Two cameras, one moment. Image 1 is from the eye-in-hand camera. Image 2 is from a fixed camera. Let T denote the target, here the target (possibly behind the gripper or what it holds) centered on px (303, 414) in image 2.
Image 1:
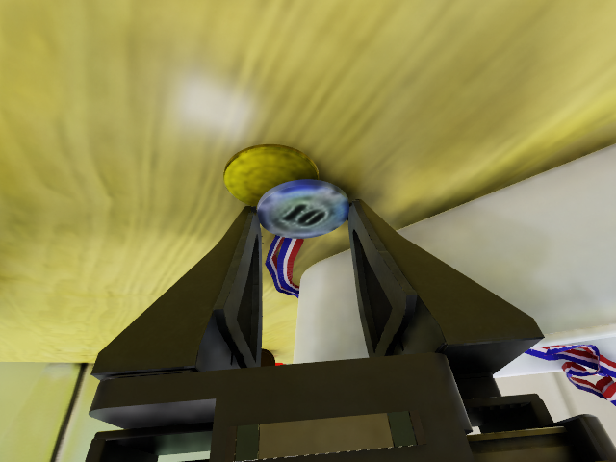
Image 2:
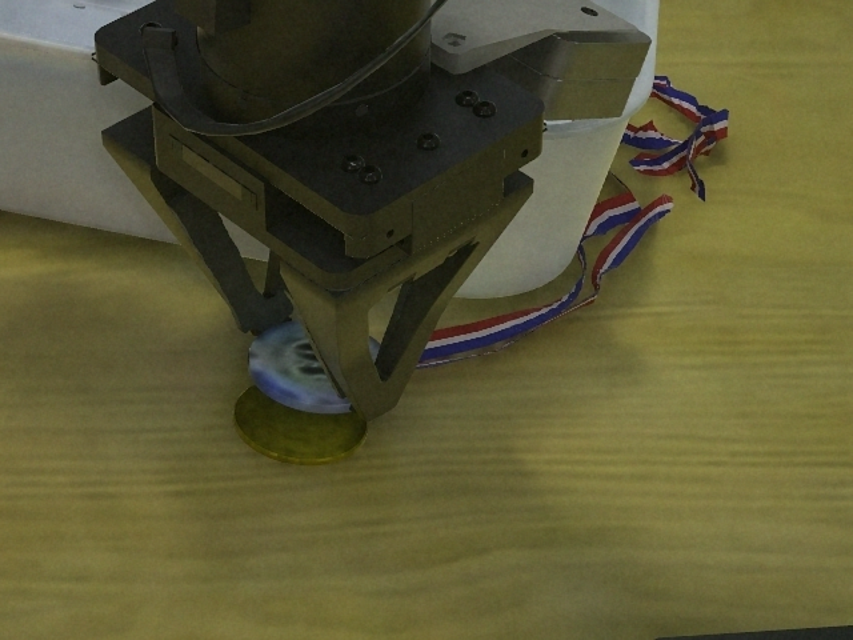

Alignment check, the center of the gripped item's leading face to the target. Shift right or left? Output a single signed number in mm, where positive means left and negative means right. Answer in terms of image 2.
+2.6
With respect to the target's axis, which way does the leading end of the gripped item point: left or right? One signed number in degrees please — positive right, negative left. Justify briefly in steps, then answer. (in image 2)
Leading end at [319, 370]
10 mm back along its center line: [323, 340]
If it were straight, that would be at [324, 341]
The difference has a component of 0.9 px left
At about 3.66 px/mm, that's 0.9 / 3.66 = 0.2 mm
Its back end leans asin(0.2 / 10) = 1° that way, so its leading end points right
=> +1
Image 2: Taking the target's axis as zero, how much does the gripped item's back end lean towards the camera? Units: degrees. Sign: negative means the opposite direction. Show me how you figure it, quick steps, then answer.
Leading end at [319, 370]
10 mm back along its center line: [323, 340]
If it were straight, that would be at [324, 341]
The difference has a component of 0.1 px closer to the camera
At about 2.1 px/mm, that's 0.1 / 2.1 = 0.0 mm
Its back end leans asin(0.0 / 10) = 0° that way
=> 0
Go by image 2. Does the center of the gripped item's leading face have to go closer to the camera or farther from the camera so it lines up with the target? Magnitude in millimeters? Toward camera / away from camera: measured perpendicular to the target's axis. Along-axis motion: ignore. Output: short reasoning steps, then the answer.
Image 2: leading end at [319, 370], target at [303, 414]
Image 1: leading end at [303, 209], target at [274, 185]
Let g be the gap along the axis, d the offset away from image 2's camera, and s the offset to the right in image 2
s ≈ 2.6 mm
In image 2 it looks 12.6 mm out along the axis: 0.8 g + 0.6 d = 12.6
In image 1 it looks 12.5 mm across the axis (right is positive): 0.74 d - 0.67 s = 12.5
Solving: g = 1.3 mm, d = 19.2 mm
=> closer, 19.2 mm
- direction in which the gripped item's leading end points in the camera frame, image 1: [-0.08, -0.85, 0.52]
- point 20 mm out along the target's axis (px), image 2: [312, 354]
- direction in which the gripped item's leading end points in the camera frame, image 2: [-0.13, 0.81, 0.57]
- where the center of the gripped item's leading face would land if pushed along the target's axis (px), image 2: [319, 374]
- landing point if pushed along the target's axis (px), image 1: [303, 206]
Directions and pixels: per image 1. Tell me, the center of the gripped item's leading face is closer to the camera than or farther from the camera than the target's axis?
farther
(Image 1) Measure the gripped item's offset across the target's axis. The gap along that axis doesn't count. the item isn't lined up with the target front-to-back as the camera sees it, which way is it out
back, away from the camera
